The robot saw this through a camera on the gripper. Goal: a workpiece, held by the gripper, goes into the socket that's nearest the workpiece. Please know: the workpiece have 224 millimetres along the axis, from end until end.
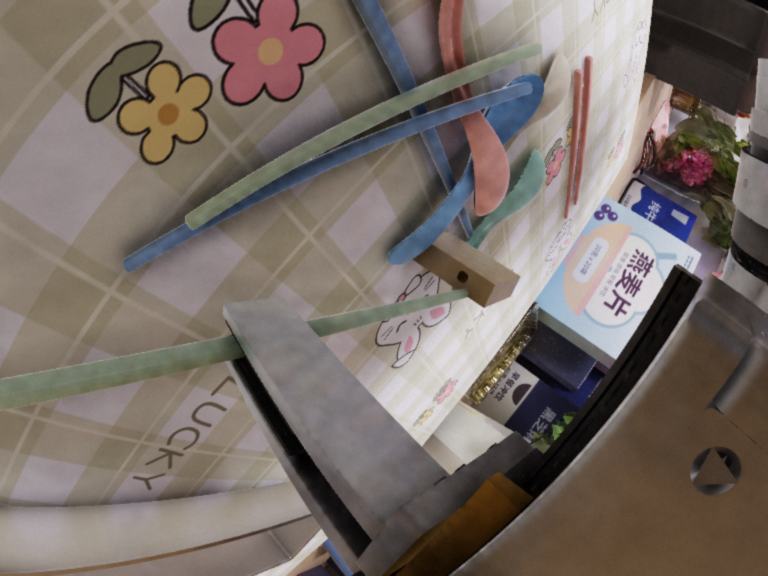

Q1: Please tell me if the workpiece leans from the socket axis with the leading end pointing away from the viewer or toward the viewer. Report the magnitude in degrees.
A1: 3° toward

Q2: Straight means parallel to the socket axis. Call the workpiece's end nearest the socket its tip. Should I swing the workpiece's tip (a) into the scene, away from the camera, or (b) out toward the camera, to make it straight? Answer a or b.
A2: a

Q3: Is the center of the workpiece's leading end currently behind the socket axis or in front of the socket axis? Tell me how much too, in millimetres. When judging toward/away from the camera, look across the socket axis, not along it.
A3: 0.1 mm in front

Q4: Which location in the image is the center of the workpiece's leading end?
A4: (465, 293)

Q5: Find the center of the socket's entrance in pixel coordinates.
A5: (462, 276)

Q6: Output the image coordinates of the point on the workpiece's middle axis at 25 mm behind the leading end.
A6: (438, 299)

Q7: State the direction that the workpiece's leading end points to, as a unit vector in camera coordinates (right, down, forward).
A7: [0.70, -0.12, 0.71]

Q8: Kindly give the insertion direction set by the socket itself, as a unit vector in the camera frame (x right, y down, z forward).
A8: [0.65, -0.14, 0.75]

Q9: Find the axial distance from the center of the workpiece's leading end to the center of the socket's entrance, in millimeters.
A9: 2.3

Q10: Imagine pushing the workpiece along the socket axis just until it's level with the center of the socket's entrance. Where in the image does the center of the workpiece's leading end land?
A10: (467, 292)
